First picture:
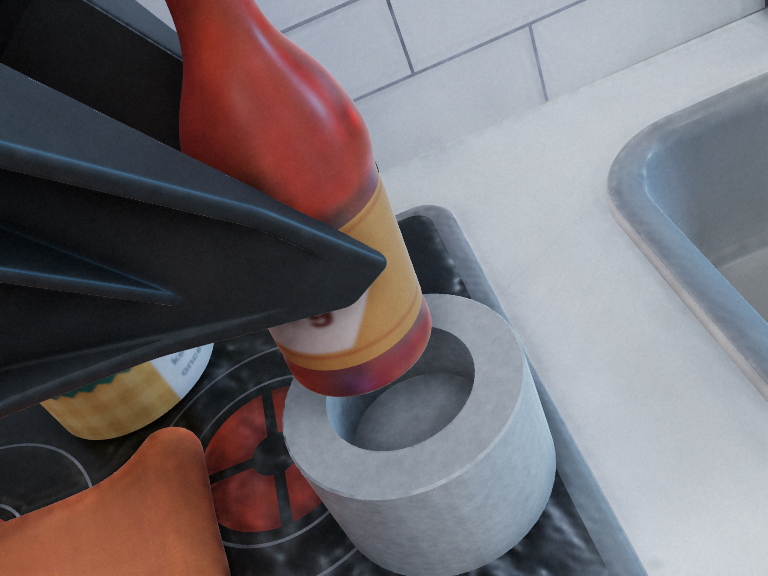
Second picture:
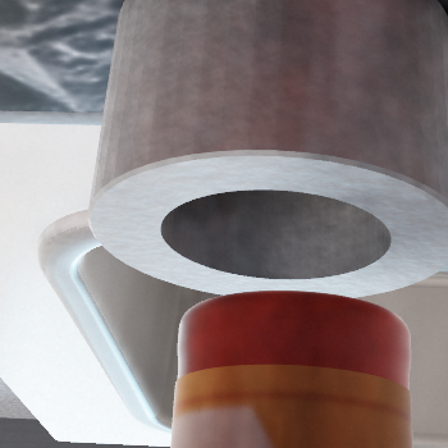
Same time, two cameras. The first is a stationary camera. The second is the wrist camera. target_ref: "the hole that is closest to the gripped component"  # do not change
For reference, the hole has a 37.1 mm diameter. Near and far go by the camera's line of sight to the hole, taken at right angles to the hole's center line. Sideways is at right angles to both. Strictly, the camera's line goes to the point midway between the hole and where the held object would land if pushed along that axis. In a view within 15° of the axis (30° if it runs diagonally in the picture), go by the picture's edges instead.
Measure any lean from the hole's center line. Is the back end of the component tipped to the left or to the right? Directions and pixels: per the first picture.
right
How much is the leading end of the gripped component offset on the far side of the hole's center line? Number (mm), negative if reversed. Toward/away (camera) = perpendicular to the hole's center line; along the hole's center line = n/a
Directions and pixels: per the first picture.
4.1
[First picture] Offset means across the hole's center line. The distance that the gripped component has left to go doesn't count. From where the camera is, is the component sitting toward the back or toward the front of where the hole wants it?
back
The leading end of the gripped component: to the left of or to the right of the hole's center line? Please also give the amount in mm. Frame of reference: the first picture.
Left, 3.2 mm
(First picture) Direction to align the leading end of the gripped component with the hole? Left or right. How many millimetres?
Right, 3.2 mm
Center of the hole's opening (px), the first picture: (398, 384)
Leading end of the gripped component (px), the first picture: (361, 342)
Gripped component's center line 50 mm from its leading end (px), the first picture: (282, 166)
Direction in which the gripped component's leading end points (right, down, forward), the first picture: [0.28, 0.71, 0.64]
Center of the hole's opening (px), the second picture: (275, 238)
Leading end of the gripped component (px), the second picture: (294, 317)
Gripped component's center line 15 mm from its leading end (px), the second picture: (291, 425)
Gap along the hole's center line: 13.7 mm
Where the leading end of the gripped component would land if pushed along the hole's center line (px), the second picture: (297, 230)
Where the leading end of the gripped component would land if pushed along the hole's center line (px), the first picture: (381, 379)
